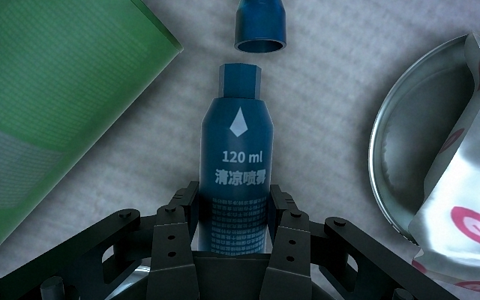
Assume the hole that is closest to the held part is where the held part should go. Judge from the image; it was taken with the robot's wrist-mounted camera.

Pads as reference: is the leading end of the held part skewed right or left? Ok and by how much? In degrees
Right, 0.2°

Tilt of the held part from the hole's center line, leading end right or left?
Right

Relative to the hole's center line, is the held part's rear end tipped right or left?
Left

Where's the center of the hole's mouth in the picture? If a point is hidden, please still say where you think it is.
[260, 47]

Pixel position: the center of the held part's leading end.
[240, 67]

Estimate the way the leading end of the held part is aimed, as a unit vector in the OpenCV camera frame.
[0.05, -0.99, -0.14]

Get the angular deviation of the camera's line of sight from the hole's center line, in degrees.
74.9°

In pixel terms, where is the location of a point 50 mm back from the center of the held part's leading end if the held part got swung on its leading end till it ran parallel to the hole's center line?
[240, 155]

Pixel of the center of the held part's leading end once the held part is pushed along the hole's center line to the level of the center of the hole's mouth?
[240, 47]

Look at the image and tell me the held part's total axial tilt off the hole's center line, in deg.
3.1°
